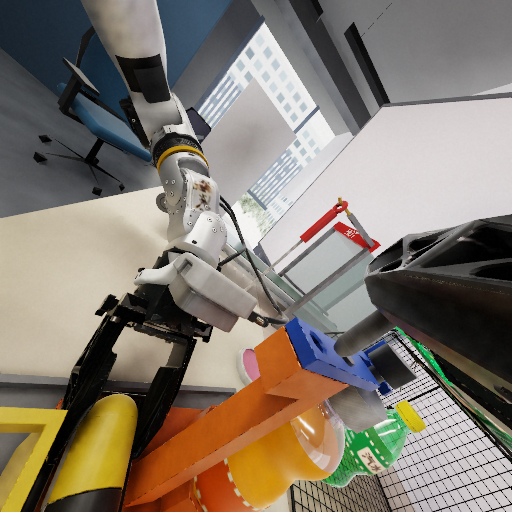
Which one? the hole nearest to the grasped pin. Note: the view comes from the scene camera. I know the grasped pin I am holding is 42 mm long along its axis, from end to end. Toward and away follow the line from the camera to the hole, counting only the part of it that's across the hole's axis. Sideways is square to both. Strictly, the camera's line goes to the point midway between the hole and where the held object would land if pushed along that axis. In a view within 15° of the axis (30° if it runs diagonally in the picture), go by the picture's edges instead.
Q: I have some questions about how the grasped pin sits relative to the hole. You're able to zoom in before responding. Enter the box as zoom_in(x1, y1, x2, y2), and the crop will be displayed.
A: zoom_in(290, 300, 410, 420)
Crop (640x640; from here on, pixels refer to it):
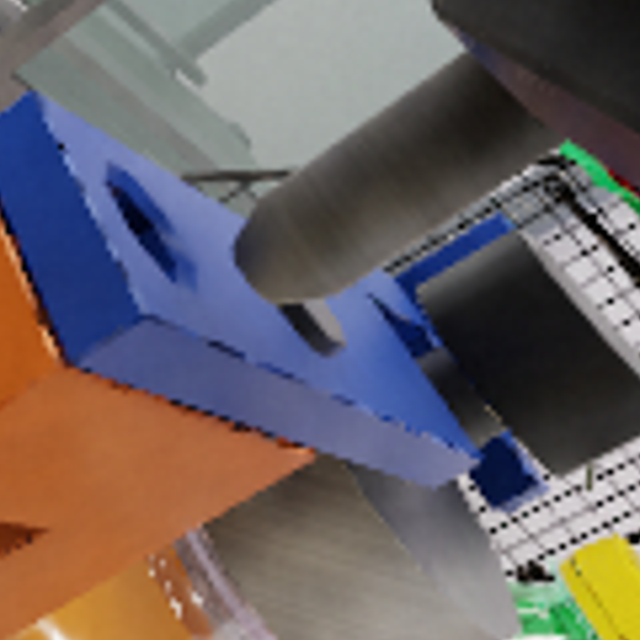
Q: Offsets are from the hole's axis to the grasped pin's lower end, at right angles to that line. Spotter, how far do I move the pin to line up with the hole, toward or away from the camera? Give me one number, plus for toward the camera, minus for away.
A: -5.3 mm
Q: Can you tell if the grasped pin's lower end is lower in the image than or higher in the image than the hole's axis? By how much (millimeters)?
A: Lower, 6.0 mm
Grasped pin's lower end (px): (250, 277)
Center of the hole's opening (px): (150, 225)
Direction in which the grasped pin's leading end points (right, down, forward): [-0.71, 0.67, 0.23]
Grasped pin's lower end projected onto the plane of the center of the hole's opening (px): (188, 317)
